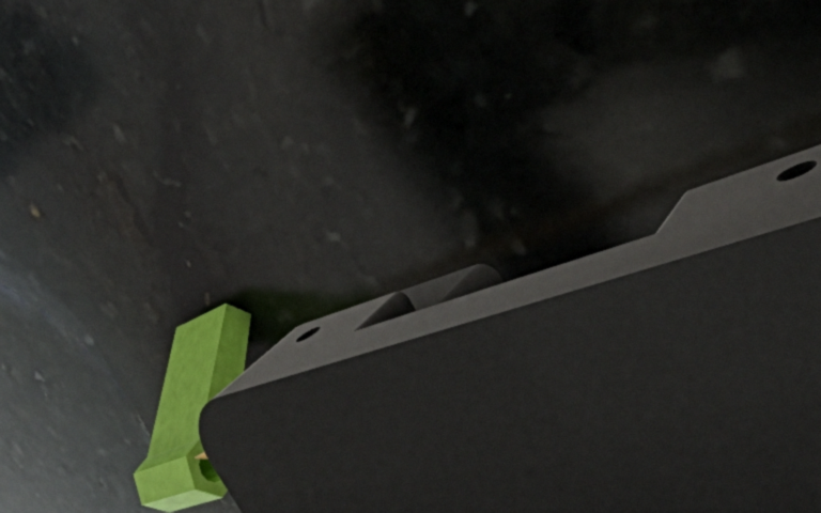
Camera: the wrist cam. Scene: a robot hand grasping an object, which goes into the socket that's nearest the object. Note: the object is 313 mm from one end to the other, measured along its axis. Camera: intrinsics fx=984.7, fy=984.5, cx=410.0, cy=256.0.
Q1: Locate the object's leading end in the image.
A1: (195, 457)
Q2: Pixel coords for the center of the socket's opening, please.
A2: (213, 465)
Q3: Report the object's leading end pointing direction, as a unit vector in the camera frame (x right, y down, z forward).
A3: [-0.71, 0.27, 0.65]
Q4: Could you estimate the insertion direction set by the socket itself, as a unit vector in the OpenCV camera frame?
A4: [-0.70, 0.32, 0.64]
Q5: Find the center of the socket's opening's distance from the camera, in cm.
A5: 29.0 cm
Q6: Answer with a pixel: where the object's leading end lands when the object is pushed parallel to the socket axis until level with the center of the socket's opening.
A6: (193, 458)
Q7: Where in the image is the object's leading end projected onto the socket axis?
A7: (215, 464)
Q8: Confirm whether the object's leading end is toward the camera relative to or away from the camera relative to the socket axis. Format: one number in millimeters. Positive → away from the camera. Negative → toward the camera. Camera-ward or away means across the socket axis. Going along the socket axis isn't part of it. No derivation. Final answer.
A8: -6
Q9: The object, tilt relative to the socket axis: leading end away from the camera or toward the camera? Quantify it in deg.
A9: Hard to tell from this view: probably between 20° toward and 10° away. I'd look again from closer, or from another side.
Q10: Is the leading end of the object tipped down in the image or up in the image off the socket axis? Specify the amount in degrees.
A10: Can't tell exactly from this view: probably between 22° up and 7° down. I'd look again from closer, or from another side.
